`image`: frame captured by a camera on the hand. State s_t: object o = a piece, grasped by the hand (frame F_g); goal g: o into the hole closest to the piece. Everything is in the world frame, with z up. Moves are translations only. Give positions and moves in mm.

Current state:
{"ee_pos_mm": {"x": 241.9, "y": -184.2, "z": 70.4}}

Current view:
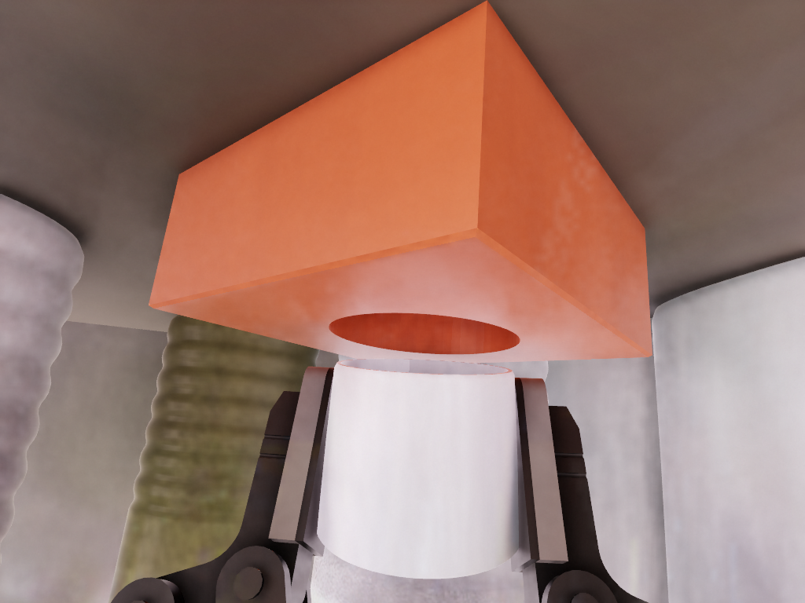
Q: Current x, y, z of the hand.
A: {"x": 241.9, "y": -184.2, "z": 70.4}
